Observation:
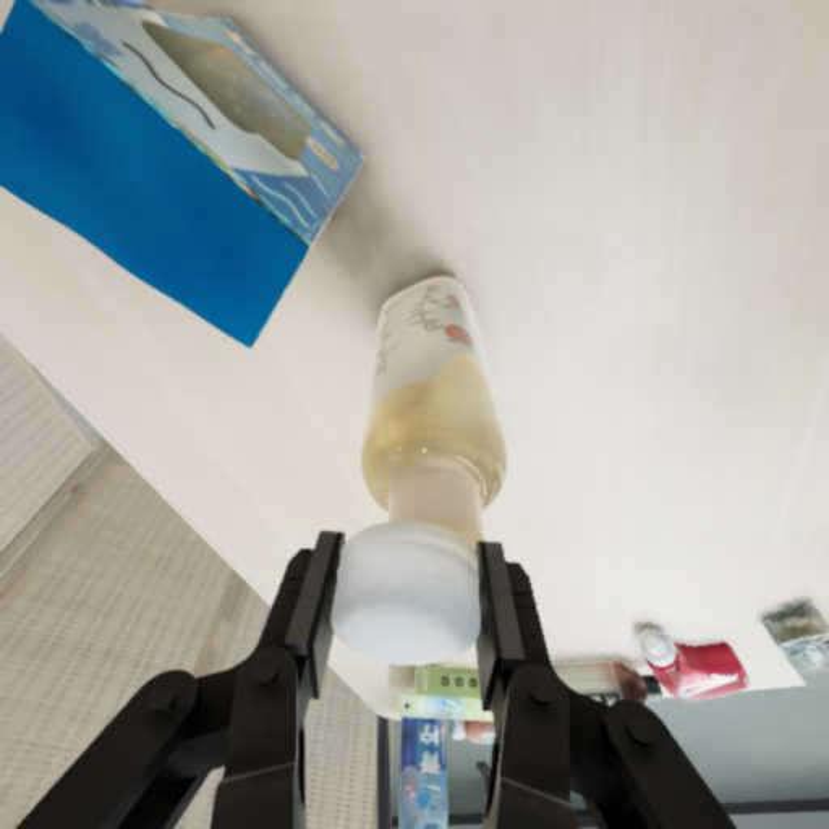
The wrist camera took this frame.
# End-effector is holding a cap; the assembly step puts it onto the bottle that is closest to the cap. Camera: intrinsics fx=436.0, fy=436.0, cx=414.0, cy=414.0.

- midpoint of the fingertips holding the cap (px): (408, 571)
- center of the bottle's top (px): (435, 550)
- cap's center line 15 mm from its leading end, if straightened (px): (407, 613)
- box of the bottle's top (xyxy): [385, 517, 486, 578]
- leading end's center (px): (408, 564)
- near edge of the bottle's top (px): (436, 517)
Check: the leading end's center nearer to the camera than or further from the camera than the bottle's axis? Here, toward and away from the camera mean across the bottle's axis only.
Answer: nearer
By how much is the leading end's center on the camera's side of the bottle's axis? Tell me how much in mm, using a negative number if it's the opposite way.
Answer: 17
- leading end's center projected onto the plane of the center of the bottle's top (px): (410, 519)
